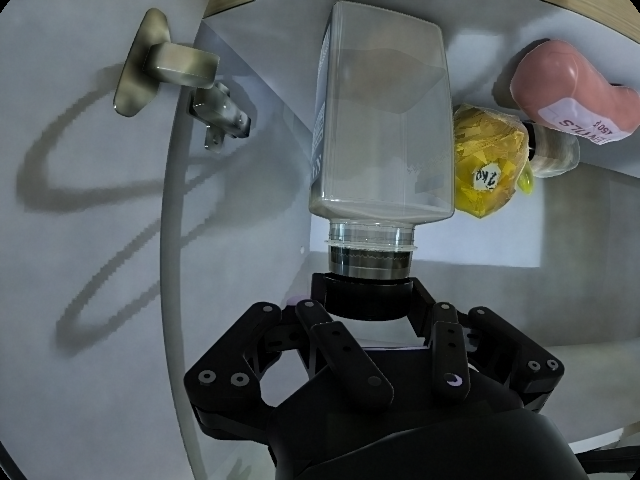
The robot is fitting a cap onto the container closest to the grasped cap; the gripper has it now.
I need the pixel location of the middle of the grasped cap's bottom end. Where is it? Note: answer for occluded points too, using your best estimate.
(367, 277)
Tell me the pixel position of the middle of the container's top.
(368, 272)
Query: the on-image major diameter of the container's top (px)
81 px
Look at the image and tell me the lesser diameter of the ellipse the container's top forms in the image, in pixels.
12 px
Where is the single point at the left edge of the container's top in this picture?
(328, 268)
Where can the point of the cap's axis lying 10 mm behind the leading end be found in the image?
(366, 293)
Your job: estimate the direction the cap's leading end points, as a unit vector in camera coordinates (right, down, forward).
[0.06, -1.00, -0.01]
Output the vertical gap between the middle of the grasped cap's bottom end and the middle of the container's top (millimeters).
3.1 mm
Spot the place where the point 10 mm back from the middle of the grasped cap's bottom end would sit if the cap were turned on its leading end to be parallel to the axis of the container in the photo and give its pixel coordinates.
(366, 293)
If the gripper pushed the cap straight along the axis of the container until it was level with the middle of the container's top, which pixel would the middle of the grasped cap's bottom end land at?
(368, 272)
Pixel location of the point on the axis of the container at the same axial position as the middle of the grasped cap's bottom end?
(368, 277)
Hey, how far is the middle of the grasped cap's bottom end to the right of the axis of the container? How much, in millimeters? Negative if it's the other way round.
-0.4
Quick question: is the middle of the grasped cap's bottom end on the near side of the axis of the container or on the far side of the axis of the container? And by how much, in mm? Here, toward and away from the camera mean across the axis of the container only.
Hard to tell from this view: somewhere between 13.0 mm to the near side and 5.0 mm to the far side. A closer look or another angle would help.
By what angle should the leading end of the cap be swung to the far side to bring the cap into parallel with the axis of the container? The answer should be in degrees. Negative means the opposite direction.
-1
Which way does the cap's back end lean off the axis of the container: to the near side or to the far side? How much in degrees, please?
near side, 1 degree
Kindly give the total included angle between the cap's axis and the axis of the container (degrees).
1 degree
